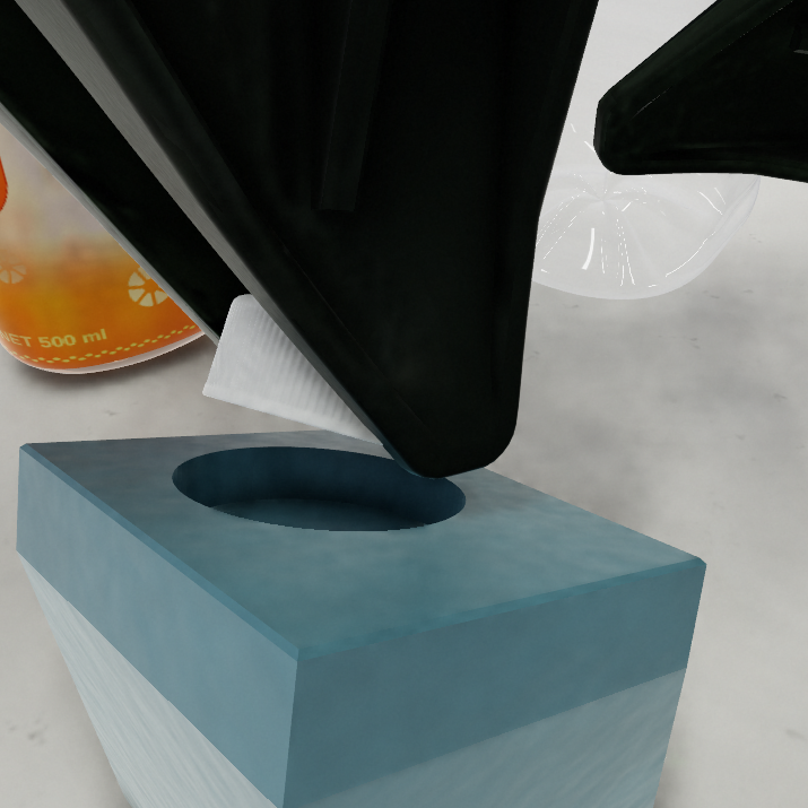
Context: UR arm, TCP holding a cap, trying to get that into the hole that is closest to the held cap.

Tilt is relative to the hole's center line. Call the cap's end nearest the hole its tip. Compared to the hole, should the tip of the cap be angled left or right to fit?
Right.
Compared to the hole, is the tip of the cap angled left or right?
Left.
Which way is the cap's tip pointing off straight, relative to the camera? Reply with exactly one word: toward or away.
toward
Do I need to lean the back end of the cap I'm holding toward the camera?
Yes.
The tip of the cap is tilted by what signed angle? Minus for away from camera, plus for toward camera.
+13°
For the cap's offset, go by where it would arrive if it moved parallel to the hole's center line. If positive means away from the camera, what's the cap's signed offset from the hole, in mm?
+0.9 mm
